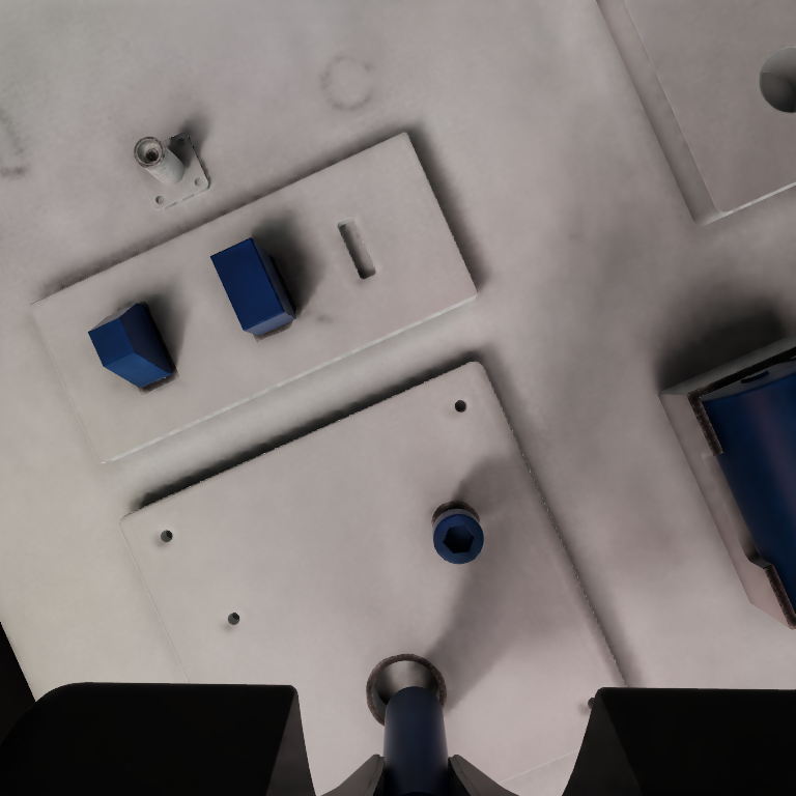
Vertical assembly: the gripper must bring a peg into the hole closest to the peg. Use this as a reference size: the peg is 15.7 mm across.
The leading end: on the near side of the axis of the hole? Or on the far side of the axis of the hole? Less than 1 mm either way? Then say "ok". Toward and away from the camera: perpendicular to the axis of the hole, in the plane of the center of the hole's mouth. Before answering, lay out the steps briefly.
Leading end at (414, 714), hole at (406, 693)
Gap along the axis ≈ 4.5 mm
Pushed straight in, it lands at (414, 706)
Its miss has a component of 12.7 px to the far side
Scale that way ≈ 3.58 px/mm
Offset = 12.7 / 3.58 = 3.5 mm
Answer: far side
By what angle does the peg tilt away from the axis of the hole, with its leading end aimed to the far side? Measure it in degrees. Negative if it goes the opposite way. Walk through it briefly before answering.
If it were straight, the peg would be seen about 27° from end-on
It's seen about 25° from end-on
Its tail end leans 27 - 25 = 2° to the near side, so its leading end points to the far side
Answer: +2
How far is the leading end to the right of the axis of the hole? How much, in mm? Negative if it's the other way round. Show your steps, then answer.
Leading end at (414, 714), hole at (406, 693)
Gap along the axis ≈ 4.5 mm
Pushed straight in, it lands at (414, 706)
Its miss has a component of 7.7 px right
Scale that way ≈ 3.6 px/mm
Offset = 7.7 / 3.6 = 2.1 mm
Answer: +2.1
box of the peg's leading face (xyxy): [385, 685, 442, 743]
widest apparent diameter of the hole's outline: 67 px
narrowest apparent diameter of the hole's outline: 66 px
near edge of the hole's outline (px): (406, 660)
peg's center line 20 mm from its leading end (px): (415, 753)
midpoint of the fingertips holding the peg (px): (413, 771)
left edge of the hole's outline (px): (372, 693)
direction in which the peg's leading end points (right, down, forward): [0.01, 0.01, 1.00]
